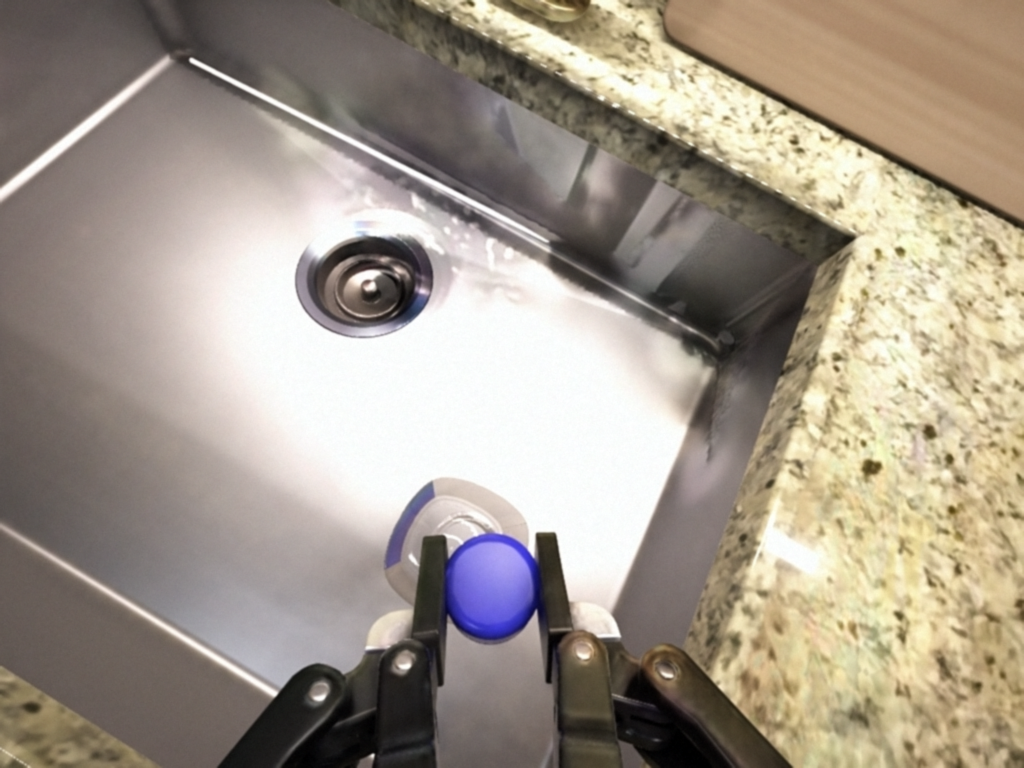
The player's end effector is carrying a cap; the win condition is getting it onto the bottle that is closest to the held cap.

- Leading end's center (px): (491, 594)
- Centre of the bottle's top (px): (466, 549)
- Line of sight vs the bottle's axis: 3°
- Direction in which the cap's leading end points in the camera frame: [-0.04, 0.55, 0.84]
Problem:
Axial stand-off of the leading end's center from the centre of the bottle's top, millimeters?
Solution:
Can't tell exactly when looking along the axis: roughly 10 to 30 mm. A look from the side would help.
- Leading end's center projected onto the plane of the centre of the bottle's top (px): (486, 588)
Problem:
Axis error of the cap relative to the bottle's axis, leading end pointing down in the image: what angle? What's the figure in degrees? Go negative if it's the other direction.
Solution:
15
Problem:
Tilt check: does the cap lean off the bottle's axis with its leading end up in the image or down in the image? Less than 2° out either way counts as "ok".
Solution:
Down
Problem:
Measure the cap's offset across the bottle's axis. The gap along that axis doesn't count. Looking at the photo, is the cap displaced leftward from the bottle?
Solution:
No
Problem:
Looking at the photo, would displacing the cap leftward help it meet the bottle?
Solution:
Yes
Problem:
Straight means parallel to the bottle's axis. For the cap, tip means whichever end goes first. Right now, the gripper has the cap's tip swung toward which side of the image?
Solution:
Right
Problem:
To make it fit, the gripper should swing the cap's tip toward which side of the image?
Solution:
Left
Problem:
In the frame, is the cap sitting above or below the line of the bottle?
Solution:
Below
